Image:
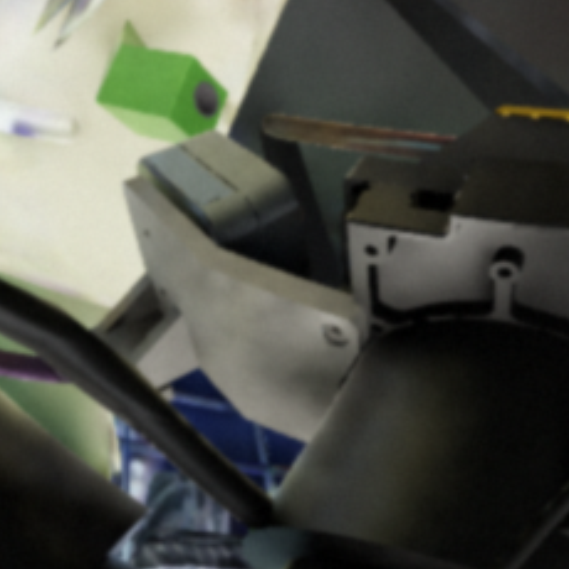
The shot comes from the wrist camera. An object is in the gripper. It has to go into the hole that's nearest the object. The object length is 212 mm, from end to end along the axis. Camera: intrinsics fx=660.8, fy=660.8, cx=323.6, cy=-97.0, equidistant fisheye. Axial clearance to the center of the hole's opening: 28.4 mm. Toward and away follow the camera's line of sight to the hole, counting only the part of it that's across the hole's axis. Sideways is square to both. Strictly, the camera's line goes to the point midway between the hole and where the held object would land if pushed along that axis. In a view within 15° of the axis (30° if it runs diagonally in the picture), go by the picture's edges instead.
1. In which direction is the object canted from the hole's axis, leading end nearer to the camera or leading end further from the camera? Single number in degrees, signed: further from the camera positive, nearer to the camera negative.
1
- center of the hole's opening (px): (206, 100)
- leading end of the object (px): (267, 124)
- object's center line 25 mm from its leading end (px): (331, 134)
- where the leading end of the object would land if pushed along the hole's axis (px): (201, 112)
